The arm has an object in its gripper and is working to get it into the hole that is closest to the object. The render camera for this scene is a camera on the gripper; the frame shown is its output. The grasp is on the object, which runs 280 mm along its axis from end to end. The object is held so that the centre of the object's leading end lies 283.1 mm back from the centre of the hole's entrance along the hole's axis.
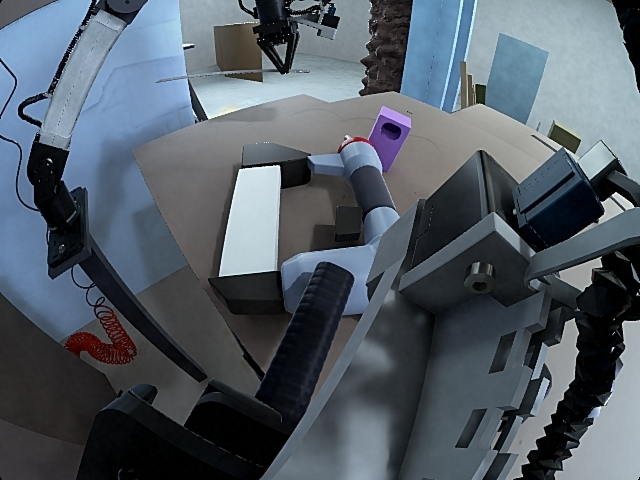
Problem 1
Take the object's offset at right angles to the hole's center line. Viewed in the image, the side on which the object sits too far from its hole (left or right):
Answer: Left
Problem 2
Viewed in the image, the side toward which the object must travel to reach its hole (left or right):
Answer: Right
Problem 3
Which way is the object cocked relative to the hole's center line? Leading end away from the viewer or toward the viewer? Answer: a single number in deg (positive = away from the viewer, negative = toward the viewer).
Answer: 3.9
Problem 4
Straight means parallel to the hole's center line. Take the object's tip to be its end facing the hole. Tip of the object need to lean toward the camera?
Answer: Yes
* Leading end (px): (334, 273)
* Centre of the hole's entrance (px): (390, 131)
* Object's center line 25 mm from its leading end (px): (324, 300)
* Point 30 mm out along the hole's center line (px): (389, 138)
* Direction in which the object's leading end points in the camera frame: [0.32, -0.63, 0.71]
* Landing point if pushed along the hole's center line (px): (377, 127)
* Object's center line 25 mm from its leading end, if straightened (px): (325, 302)
